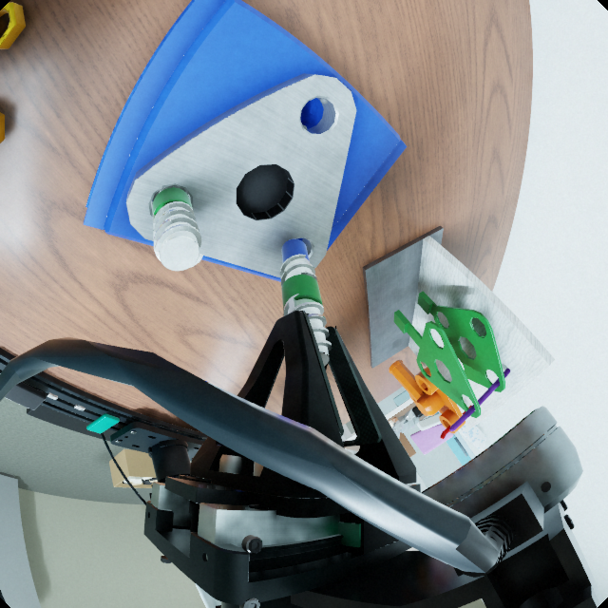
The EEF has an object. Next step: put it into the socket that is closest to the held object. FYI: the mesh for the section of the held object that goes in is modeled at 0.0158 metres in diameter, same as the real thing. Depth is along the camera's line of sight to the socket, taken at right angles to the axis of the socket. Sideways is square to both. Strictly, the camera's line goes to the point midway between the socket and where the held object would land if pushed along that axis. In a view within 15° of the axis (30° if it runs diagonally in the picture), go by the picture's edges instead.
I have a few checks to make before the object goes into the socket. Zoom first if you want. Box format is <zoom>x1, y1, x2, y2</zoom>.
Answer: <zoom>250, 190, 380, 320</zoom>
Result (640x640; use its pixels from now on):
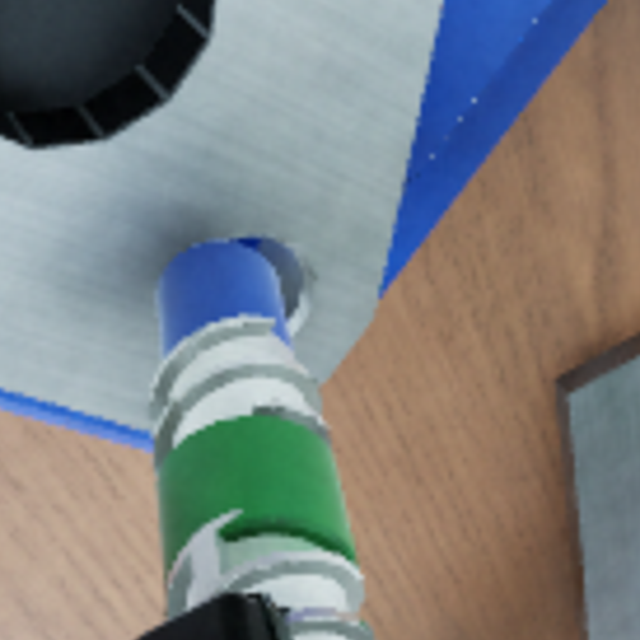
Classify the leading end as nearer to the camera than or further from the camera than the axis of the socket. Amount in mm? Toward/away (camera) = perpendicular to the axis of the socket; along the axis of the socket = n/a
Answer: Nearer, 10 mm
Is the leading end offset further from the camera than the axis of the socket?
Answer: No
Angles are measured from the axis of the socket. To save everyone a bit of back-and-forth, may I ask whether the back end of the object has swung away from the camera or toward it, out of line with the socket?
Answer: Toward
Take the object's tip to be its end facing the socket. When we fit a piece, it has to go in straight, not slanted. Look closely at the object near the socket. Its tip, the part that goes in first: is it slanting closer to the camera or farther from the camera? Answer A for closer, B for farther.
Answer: B
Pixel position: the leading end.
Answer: (215, 279)
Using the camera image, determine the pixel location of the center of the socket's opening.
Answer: (238, 305)
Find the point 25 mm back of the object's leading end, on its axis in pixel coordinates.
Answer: (234, 402)
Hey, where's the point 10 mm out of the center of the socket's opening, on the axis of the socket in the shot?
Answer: (269, 347)
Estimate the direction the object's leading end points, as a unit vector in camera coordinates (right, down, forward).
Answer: [-0.11, -0.72, 0.69]
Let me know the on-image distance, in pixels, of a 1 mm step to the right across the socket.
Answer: 7.3
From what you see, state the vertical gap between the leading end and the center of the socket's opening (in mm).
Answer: 4 mm
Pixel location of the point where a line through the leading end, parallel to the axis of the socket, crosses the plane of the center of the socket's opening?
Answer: (203, 263)
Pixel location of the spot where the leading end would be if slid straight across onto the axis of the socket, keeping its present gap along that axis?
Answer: (250, 322)
